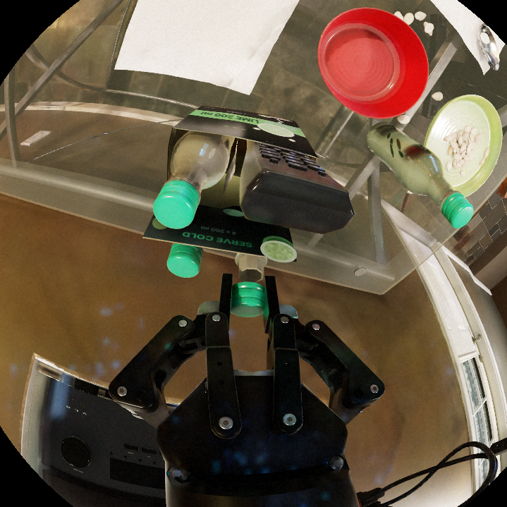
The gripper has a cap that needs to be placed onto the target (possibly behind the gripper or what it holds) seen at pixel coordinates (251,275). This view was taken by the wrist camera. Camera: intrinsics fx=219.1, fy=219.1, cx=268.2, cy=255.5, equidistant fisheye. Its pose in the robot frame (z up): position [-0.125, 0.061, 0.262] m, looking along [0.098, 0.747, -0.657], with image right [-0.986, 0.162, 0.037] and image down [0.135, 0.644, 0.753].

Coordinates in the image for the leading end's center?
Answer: x=247, y=290
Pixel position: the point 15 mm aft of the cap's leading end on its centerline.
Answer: x=247, y=309
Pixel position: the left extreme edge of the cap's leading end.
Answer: x=229, y=289
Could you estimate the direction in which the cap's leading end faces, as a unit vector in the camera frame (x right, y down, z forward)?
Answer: [-0.04, -0.80, 0.59]
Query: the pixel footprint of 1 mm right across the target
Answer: 1.3
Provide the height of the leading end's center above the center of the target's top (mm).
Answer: 13.6 mm
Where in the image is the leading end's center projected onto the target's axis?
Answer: x=250, y=290
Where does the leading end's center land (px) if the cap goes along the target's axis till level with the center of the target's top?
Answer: x=247, y=274
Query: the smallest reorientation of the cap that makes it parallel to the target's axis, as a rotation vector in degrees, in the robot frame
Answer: [5, -1, 0]
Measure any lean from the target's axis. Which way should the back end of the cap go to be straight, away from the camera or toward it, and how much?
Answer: Toward the camera, 5 degrees.
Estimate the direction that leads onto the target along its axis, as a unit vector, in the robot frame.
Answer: [0.00, 0.00, -1.00]
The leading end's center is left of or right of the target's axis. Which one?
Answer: Left
